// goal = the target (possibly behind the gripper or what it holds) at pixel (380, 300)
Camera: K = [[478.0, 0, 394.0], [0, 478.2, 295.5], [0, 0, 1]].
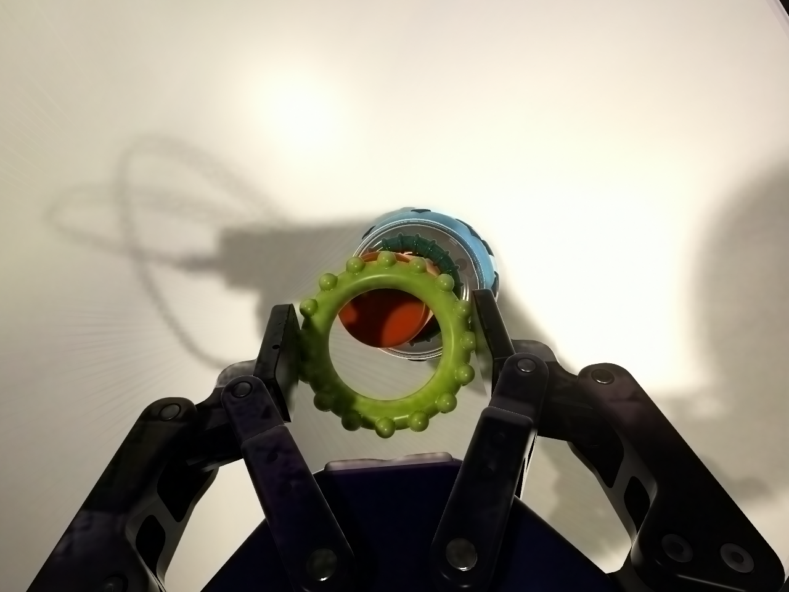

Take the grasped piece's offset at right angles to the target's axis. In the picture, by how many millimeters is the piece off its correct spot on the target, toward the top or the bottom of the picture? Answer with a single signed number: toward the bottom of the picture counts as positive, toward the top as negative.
+16.1 mm

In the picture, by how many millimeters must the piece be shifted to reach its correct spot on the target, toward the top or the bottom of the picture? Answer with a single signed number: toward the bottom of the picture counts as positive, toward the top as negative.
-16.1 mm

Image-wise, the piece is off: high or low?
Low

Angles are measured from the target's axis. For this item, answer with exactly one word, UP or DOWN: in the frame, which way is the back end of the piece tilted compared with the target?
UP

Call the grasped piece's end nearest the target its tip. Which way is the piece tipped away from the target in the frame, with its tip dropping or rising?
dropping

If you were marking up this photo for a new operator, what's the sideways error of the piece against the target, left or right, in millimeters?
Right, 5.0 mm

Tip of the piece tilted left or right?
Left

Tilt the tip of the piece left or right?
Right
